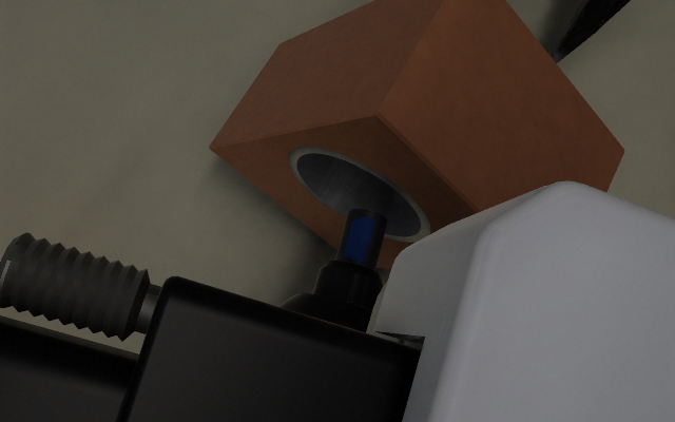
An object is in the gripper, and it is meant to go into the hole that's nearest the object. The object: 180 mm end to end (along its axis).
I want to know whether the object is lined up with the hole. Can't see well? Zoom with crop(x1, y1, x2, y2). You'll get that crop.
crop(200, 40, 460, 300)
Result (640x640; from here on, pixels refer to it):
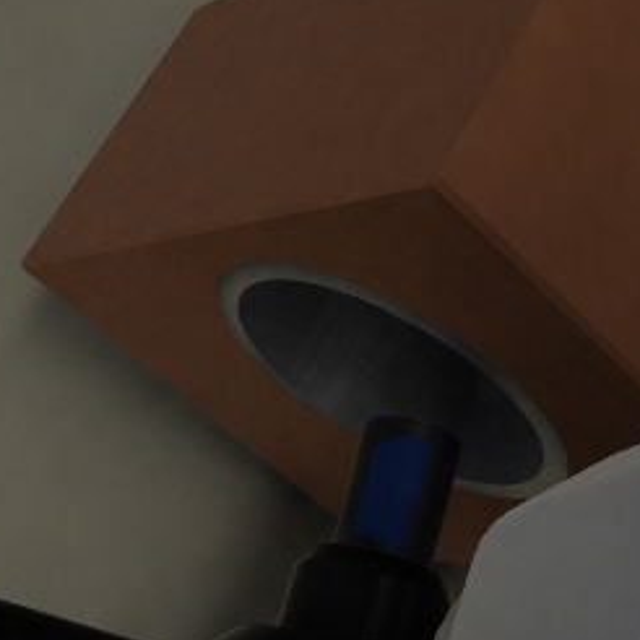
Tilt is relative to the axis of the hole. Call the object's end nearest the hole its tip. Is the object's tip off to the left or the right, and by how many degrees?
The left, 14.1°
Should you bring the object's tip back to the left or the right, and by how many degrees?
The right, 14.1°
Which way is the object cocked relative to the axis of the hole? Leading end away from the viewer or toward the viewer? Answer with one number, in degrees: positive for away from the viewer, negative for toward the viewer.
-1.3
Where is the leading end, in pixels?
[414, 432]
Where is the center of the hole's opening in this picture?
[387, 387]
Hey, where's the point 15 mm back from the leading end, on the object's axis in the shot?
[377, 570]
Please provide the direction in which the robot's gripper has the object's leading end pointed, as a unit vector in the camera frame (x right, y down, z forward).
[0.26, -0.92, 0.28]
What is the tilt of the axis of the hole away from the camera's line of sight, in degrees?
70.2°
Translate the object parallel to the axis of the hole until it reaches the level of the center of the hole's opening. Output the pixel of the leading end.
[427, 409]
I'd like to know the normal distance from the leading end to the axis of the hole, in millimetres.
4.8 mm
